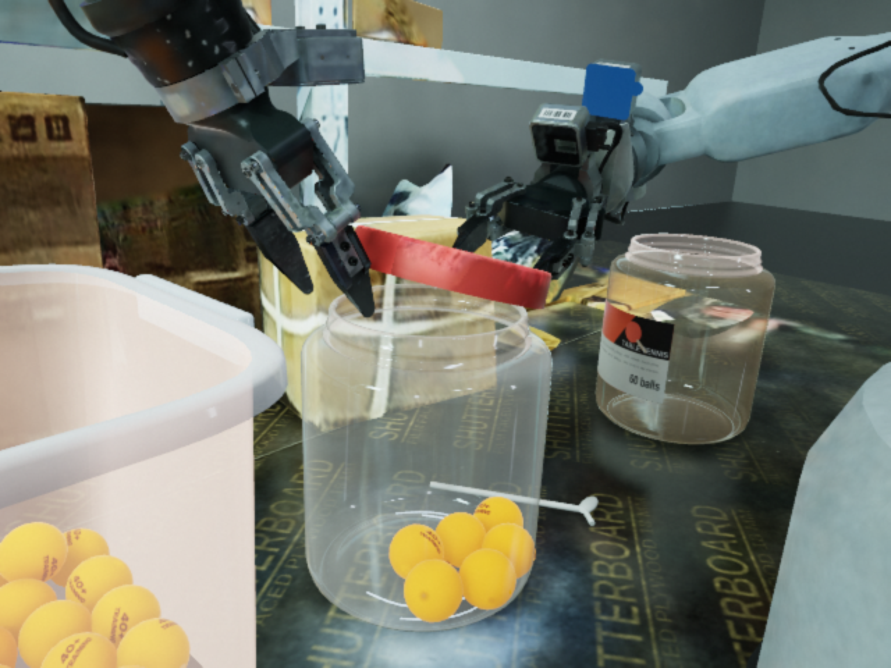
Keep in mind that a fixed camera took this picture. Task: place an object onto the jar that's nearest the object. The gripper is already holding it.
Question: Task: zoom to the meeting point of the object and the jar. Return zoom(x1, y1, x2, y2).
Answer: zoom(180, 50, 670, 540)
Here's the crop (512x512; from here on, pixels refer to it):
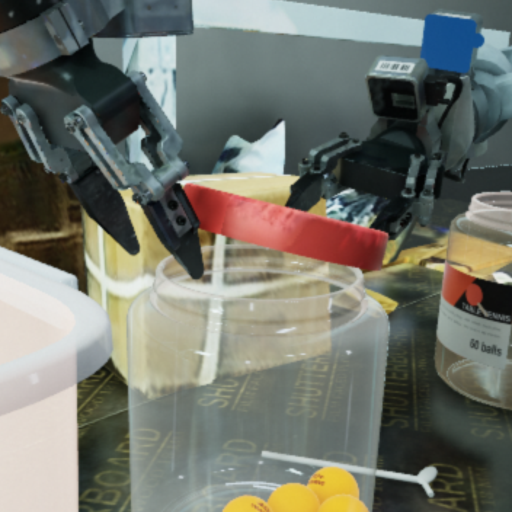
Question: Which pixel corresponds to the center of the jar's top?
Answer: (260, 268)
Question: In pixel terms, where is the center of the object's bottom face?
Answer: (278, 244)
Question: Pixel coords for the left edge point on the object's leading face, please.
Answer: (176, 218)
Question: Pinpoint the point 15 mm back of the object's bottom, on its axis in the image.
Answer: (284, 220)
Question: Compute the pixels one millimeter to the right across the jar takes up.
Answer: 1.5
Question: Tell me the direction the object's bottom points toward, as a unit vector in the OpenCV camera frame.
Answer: [-0.24, 0.96, 0.12]
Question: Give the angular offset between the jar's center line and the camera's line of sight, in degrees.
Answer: 74
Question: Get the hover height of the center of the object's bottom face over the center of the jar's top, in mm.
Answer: 25
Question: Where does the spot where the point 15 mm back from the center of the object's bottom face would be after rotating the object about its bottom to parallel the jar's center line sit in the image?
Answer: (279, 219)
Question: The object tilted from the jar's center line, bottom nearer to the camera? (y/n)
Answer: yes
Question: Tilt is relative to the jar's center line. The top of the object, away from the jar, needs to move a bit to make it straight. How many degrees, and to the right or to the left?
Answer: 12° to the left
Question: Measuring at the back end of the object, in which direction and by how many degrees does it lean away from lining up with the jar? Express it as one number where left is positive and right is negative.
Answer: -12°
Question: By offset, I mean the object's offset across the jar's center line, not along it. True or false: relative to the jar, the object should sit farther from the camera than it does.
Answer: True
